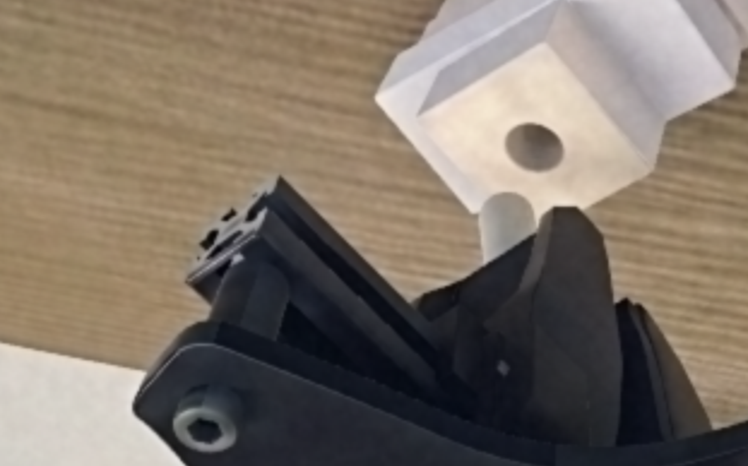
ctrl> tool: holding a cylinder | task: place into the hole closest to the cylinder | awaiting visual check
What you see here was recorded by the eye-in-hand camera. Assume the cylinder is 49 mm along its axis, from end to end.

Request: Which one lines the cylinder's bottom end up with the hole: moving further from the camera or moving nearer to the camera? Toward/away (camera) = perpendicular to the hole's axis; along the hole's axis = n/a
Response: Nearer
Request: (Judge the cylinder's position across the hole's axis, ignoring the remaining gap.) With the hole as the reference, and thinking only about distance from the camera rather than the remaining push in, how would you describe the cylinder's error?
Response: Further from the camera than the target
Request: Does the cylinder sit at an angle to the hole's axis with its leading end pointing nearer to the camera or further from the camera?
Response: Further
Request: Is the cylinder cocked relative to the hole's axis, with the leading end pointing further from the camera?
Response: Yes
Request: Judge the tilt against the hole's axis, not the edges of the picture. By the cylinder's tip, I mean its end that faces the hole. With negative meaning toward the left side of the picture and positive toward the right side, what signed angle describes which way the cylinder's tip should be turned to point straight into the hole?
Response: +13°
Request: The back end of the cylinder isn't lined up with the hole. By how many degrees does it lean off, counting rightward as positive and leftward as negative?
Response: +13°
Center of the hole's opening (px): [534, 148]
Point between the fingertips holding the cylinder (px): [548, 305]
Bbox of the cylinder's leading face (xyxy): [478, 191, 534, 241]
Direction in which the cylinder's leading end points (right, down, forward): [-0.13, -0.38, 0.91]
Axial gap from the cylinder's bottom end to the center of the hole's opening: 16.0 mm
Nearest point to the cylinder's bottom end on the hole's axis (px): [511, 208]
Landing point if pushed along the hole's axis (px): [528, 156]
